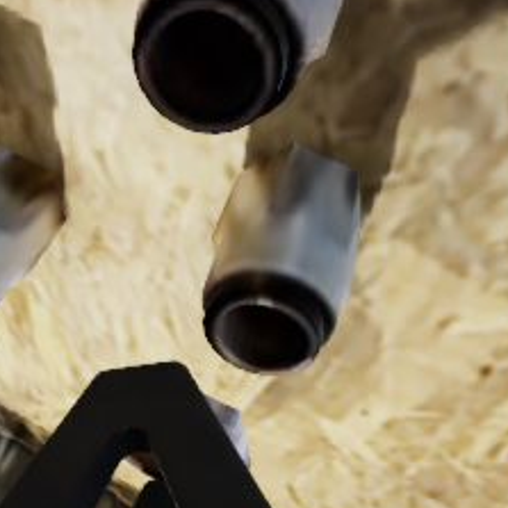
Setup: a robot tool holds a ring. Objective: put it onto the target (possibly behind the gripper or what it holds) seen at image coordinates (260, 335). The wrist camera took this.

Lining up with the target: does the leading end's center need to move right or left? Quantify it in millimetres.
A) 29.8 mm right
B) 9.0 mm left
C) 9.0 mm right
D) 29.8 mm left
C

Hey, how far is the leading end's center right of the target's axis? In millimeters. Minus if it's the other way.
-9.0

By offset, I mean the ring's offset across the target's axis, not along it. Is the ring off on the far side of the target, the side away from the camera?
Yes

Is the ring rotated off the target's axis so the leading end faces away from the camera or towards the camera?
towards

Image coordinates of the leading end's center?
(174, 427)

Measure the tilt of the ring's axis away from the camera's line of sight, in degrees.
58.2

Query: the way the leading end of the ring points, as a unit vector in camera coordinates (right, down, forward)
[0.33, -0.67, 0.66]

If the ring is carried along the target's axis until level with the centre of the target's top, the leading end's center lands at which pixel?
(201, 352)

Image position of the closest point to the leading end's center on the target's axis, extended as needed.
(236, 413)
